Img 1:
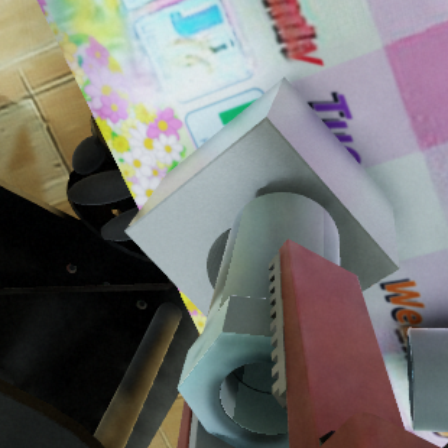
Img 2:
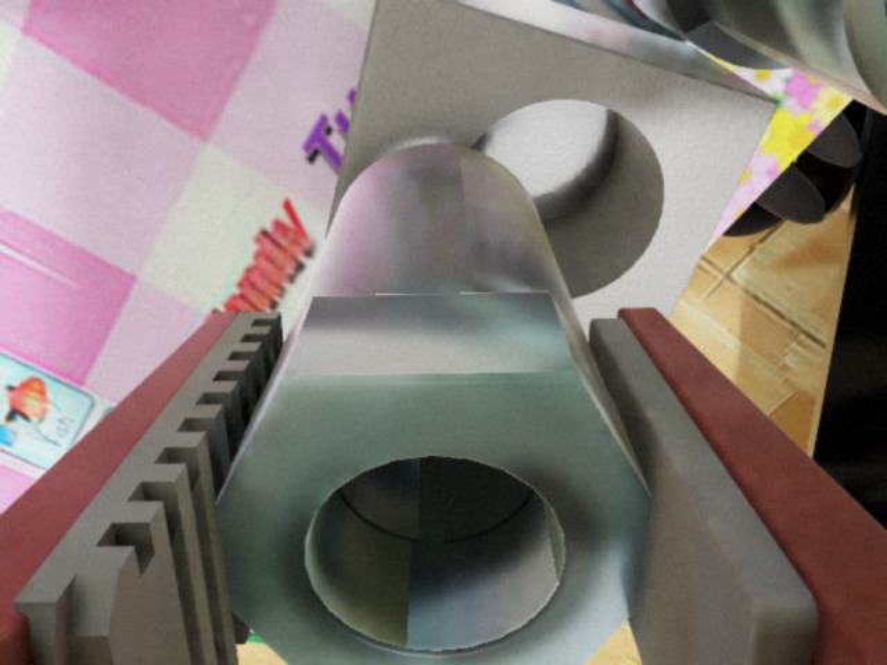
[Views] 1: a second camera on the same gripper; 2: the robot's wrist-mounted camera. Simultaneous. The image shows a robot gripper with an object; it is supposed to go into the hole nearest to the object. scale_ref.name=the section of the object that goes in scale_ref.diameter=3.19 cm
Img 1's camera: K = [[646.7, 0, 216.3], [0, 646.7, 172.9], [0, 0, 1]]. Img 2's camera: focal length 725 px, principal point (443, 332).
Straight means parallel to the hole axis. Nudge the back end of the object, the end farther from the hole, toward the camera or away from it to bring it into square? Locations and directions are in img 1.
Toward the camera

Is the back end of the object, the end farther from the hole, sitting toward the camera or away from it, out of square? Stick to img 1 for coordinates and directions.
Away from it

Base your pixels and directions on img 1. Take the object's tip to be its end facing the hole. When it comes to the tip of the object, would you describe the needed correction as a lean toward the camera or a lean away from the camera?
Away

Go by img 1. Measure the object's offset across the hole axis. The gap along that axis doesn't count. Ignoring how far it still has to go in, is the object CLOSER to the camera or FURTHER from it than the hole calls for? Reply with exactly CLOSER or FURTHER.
CLOSER

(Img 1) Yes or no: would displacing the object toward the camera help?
No

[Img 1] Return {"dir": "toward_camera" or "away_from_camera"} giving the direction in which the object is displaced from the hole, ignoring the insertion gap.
{"dir": "toward_camera"}

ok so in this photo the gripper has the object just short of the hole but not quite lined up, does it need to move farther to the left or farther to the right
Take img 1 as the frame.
farther to the left

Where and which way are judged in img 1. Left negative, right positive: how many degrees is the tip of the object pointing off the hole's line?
-3.3°

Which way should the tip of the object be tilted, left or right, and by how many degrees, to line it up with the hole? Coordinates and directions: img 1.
Right, 3.3 degrees

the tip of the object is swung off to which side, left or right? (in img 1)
left
